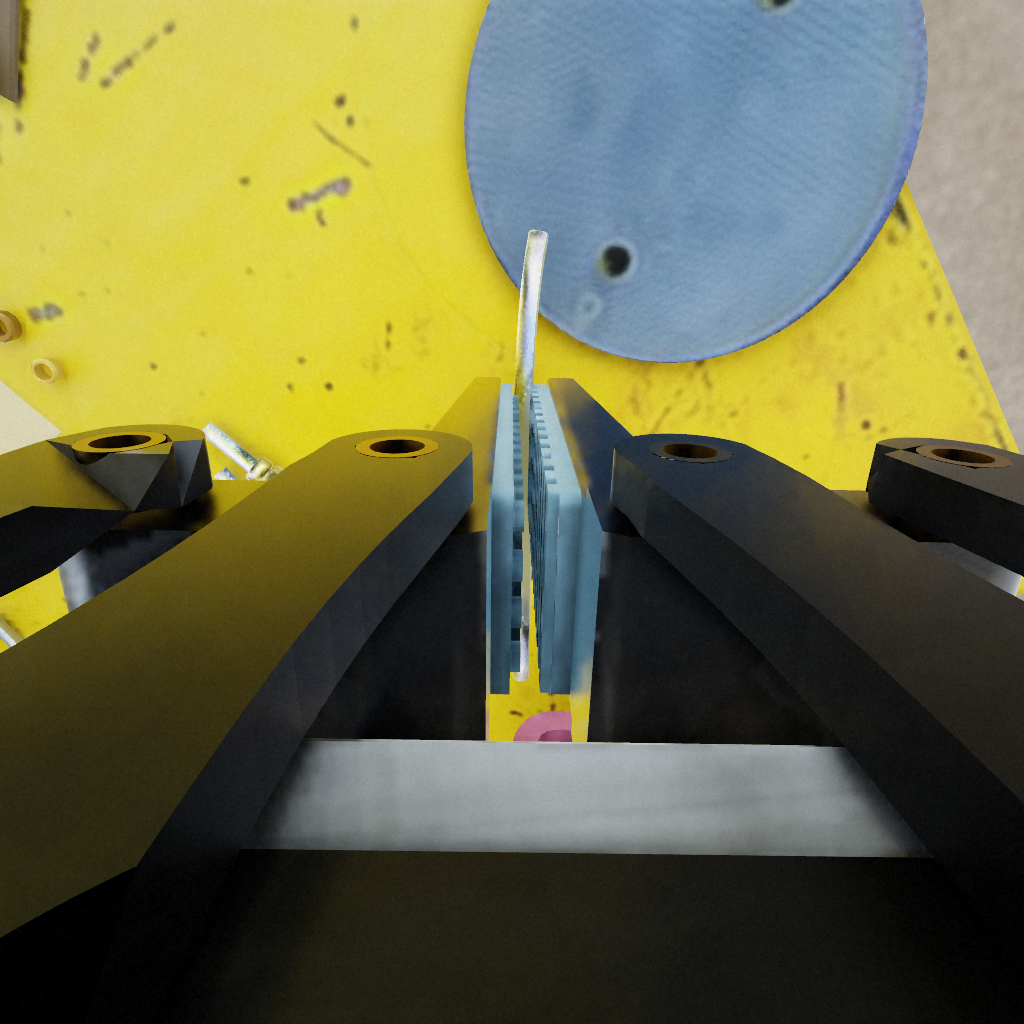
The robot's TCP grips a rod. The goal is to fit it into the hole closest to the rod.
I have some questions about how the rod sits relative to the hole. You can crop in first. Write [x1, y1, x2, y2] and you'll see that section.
[340, 490, 630, 780]
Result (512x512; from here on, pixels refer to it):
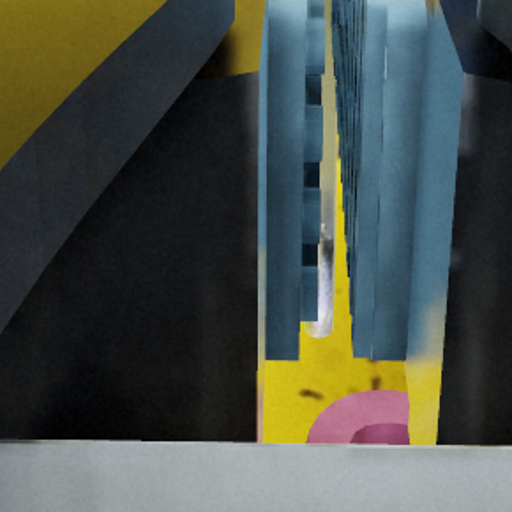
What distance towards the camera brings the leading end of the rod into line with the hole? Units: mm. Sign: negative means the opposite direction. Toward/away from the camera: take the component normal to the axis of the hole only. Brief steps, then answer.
Leading end at (317, 331), hole at (389, 447)
Gap along the axis ≈ 12.6 mm
Pushed straight in, it lands at (313, 417)
Its miss has a component of 23.2 px away from the camera
Scale that way ≈ 6.29 px/mm
Offset = 23.2 / 6.29 = 3.7 mm
=> 3.7
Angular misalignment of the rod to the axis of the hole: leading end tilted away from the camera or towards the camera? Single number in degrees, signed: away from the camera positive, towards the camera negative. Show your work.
Leading end at (317, 331)
30 mm back along its center line: (327, 77)
If it were straight, that would be at (329, 96)
The difference has a component of 22.4 px away from the camera
At about 4.39 px/mm, that's 22.4 / 4.39 = 5.1 mm
Its back end leans asin(5.1 / 30) = 10° that way, so its leading end points towards the camera
=> -10
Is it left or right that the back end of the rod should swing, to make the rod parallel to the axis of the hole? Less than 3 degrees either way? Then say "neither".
neither
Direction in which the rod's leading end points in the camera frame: [-0.03, 0.97, 0.26]
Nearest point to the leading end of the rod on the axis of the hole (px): (397, 360)
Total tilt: 10 degrees
